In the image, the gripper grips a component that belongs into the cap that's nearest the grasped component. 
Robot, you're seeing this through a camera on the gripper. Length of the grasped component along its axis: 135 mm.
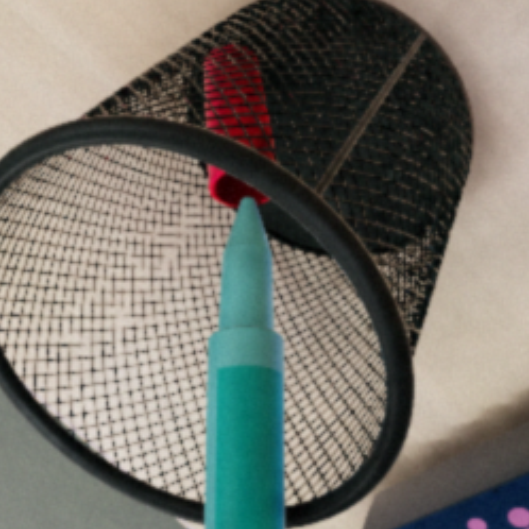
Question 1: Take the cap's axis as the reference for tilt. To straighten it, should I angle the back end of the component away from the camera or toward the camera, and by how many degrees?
Toward the camera, 5 degrees

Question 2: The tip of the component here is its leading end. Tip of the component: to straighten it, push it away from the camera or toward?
Away

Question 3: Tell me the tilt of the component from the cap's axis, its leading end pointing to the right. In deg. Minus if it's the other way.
6

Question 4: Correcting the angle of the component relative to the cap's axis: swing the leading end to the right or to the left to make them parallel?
Left

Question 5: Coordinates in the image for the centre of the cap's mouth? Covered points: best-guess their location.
(245, 187)

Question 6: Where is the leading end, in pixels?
(248, 199)

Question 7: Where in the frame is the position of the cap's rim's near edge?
(242, 168)

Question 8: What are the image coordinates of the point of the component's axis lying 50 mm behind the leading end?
(245, 406)

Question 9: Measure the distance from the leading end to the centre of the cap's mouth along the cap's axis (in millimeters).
3.3 mm

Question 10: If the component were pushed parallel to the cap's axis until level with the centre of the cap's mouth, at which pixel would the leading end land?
(246, 188)

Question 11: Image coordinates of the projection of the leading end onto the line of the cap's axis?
(246, 198)
